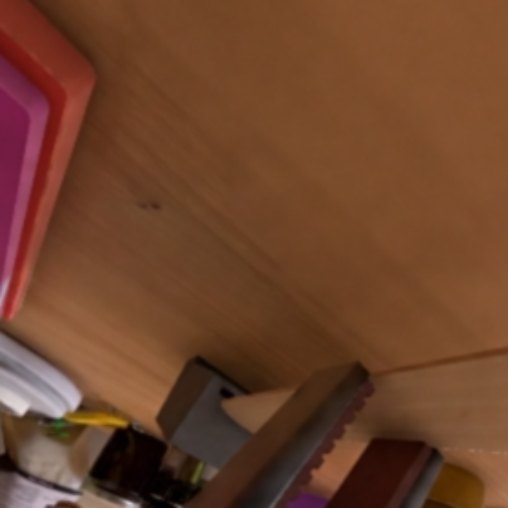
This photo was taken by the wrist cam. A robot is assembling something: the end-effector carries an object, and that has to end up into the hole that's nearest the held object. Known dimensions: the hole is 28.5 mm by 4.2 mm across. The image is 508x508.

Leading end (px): (234, 418)
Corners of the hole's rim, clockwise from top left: (222, 386), (263, 413), (258, 420), (218, 393)
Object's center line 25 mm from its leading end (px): (252, 417)
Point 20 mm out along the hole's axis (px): (255, 412)
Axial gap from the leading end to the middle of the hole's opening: 3 mm
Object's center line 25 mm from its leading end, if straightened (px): (252, 431)
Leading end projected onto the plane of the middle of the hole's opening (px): (232, 416)
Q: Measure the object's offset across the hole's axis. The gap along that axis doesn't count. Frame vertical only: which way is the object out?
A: Toward the bottom
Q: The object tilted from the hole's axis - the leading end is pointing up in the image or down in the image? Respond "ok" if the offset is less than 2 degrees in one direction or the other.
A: Down
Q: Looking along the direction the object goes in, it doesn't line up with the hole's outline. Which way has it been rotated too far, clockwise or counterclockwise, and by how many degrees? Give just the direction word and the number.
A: clockwise 9
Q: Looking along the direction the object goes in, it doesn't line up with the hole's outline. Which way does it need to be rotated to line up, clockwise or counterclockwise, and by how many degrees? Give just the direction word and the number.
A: counterclockwise 9
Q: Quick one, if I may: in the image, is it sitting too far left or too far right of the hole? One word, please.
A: left
